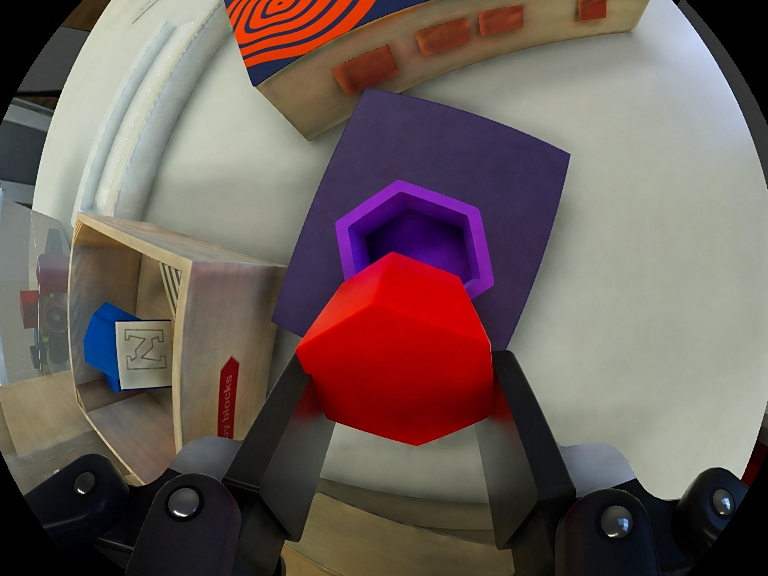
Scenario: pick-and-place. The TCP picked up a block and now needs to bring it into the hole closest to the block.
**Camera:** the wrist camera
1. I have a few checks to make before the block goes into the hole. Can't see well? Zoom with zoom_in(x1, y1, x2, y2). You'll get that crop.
zoom_in(270, 130, 630, 490)
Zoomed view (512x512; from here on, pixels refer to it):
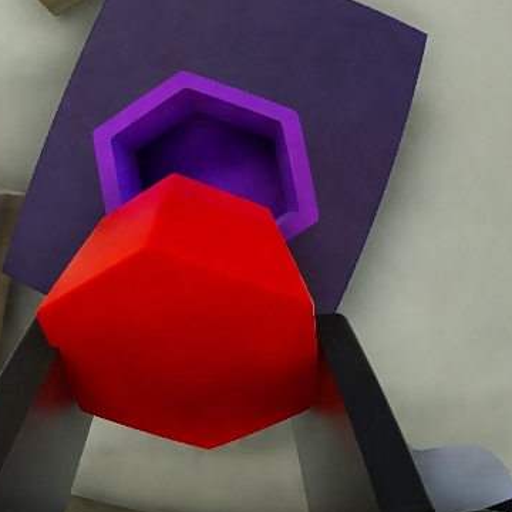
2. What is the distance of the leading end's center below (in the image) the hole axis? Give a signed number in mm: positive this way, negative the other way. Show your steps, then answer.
Leading end at (193, 250), hole at (202, 172)
Gap along the axis ≈ 5.4 mm
Pushed straight in, it lands at (196, 248)
Its miss has a component of 76.2 px toward the bottom of the picture
Scale that way ≈ 4.36 px/mm
Offset = 76.2 / 4.36 = 17.5 mm
So: 17.5
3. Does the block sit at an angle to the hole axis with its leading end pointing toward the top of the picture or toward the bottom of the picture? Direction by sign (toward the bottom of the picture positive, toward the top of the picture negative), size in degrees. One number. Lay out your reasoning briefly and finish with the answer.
Leading end at (193, 250)
30 mm back along its center line: (187, 328)
If it were straight, that would be at (170, 270)
The difference has a component of 59.9 px toward the bottom of the picture
At about 6.57 px/mm, that's 59.9 / 6.57 = 9.1 mm
Its upper end leans asin(9.1 / 30) = 18° that way, so its leading end points toward the top of the picture
So: -18
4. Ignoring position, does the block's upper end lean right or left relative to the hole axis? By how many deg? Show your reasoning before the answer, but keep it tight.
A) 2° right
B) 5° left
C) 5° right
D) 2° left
Leading end at (193, 250)
30 mm back along its center line: (187, 328)
If it were straight, that would be at (170, 270)
The difference has a component of 16.6 px right
At about 6.69 px/mm, that's 16.6 / 6.69 = 2.5 mm
Its upper end leans asin(2.5 / 30) = 5° that way, so its leading end points left
So: C
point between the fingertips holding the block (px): (193, 364)
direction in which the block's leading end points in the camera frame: [0.10, -0.33, 0.94]
